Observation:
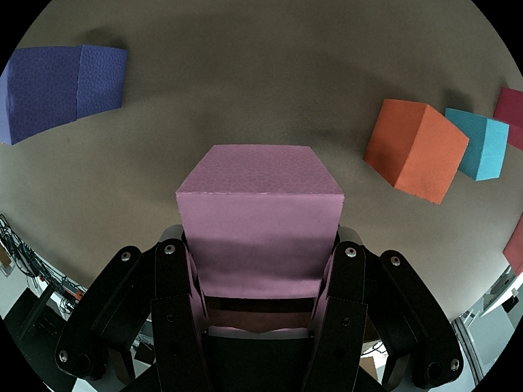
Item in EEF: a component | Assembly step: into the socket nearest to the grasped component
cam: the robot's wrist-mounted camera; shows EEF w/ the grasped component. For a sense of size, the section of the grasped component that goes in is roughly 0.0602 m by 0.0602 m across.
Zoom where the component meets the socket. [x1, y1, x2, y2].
[120, 110, 380, 370]
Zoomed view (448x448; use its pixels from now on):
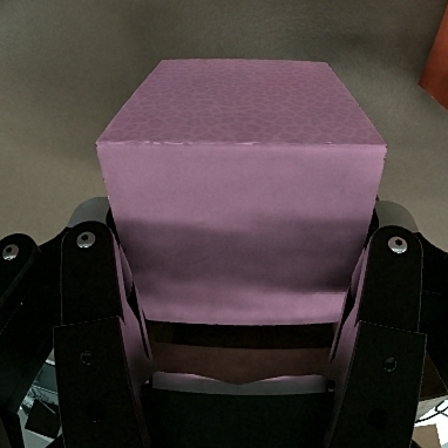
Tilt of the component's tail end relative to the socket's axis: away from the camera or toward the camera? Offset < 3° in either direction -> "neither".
neither
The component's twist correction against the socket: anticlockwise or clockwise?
The twist correction is clockwise.
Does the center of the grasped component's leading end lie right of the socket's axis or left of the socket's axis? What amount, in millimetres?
4.6 mm left
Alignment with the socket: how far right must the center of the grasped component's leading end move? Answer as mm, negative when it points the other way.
4.6
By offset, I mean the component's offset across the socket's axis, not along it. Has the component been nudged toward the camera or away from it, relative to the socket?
Away from it
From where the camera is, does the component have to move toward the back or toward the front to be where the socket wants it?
front
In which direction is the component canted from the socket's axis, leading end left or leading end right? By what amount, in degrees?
1° left
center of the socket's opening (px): (256, 273)
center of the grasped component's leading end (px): (243, 256)
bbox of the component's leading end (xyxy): [146, 202, 339, 324]
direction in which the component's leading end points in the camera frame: [-0.01, 0.86, 0.51]
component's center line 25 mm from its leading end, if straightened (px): (242, 203)
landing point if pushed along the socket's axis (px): (243, 261)
